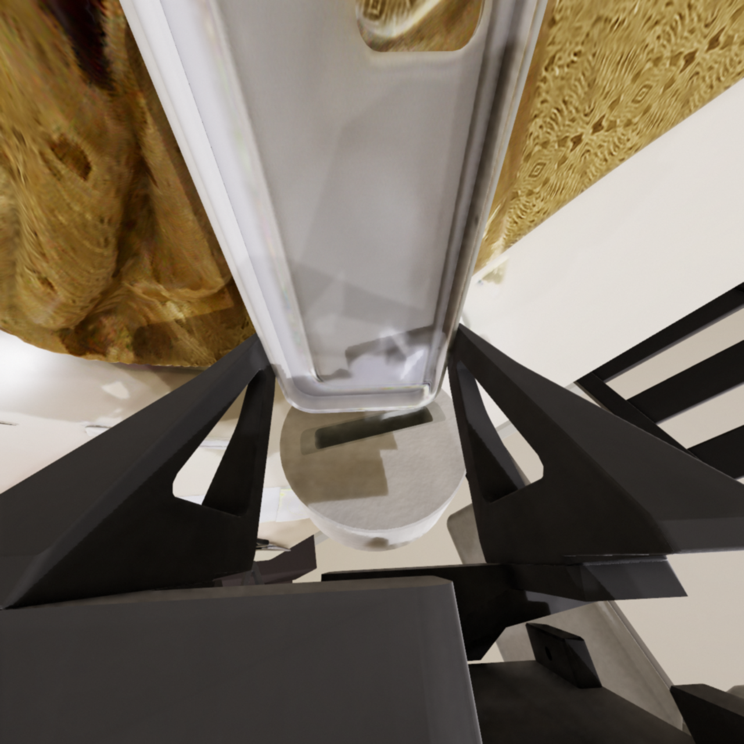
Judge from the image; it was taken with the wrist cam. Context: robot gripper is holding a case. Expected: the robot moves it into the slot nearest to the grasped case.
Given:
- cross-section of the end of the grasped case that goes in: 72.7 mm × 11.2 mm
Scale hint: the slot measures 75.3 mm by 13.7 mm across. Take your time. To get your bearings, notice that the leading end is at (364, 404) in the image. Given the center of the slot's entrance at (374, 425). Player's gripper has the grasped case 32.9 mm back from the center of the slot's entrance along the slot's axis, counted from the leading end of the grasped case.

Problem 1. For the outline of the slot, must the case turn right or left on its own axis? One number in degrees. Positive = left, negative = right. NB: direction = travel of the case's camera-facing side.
-13

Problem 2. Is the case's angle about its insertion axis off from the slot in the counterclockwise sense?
No.

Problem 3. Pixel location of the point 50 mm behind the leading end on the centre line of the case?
(359, 320)

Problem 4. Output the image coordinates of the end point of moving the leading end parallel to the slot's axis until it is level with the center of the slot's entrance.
(365, 437)

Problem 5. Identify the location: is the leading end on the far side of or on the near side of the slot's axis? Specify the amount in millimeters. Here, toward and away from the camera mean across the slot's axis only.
Near side, 8.7 mm

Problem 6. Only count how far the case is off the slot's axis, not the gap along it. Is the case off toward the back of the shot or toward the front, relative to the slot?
Toward the front

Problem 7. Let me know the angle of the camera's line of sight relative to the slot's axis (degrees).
33°

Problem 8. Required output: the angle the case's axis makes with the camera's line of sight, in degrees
38°

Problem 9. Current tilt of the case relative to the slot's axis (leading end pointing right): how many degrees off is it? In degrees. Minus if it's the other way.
1

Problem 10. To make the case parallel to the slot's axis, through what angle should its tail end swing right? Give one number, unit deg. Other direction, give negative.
1

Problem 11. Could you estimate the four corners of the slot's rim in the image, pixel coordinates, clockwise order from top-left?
(313, 430), (425, 404), (434, 420), (315, 449)

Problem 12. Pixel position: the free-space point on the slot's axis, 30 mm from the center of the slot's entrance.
(375, 394)

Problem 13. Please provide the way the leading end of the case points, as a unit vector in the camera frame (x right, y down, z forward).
[0.01, 0.71, 0.70]
